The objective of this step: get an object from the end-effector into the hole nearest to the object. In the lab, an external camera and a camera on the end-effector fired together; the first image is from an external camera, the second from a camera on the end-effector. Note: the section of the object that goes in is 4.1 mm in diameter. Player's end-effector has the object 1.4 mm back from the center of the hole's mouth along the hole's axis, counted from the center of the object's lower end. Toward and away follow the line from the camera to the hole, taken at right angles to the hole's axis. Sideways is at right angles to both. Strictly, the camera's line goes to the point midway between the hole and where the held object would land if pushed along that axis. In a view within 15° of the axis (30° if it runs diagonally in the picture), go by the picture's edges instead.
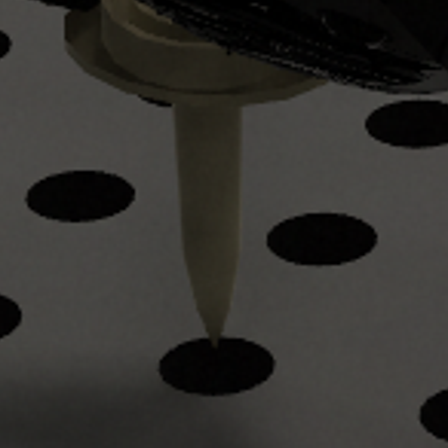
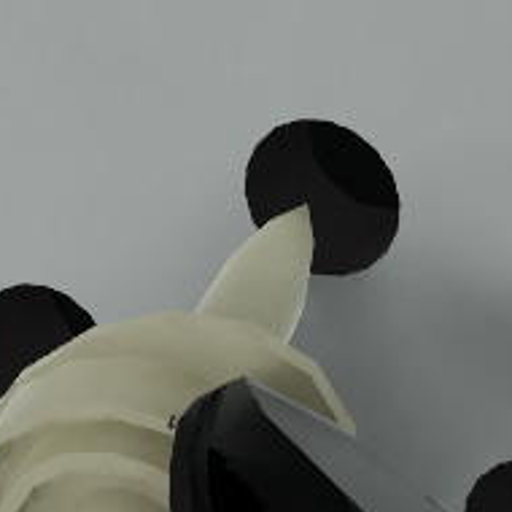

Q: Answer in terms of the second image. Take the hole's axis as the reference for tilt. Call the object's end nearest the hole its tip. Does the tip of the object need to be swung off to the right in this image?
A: Yes.
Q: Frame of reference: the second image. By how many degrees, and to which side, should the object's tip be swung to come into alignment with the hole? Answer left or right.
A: 8 degrees, right
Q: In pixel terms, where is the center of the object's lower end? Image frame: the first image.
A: (214, 350)
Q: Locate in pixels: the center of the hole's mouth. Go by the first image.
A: (216, 365)
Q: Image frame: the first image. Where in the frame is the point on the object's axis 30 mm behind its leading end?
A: (205, 69)
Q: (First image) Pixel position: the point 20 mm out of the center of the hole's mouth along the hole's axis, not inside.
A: (207, 165)
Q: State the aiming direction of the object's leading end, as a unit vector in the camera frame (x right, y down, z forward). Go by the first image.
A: [-0.02, 0.76, 0.65]
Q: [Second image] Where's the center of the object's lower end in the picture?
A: (307, 203)
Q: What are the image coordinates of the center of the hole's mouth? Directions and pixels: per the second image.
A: (321, 197)
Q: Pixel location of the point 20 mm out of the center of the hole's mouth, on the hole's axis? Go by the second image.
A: (190, 333)
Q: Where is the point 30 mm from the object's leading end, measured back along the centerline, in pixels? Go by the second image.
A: (166, 470)
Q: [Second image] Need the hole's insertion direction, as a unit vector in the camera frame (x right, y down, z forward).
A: [0.42, -0.20, 0.88]
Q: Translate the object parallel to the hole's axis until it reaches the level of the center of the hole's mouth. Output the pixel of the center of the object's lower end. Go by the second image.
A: (315, 195)
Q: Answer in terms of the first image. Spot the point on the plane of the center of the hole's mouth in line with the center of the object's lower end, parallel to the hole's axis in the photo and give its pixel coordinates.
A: (215, 363)
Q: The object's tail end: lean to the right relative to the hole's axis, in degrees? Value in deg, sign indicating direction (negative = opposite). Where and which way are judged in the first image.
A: 1
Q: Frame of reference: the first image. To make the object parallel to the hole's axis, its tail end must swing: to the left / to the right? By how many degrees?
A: left, 1 degree
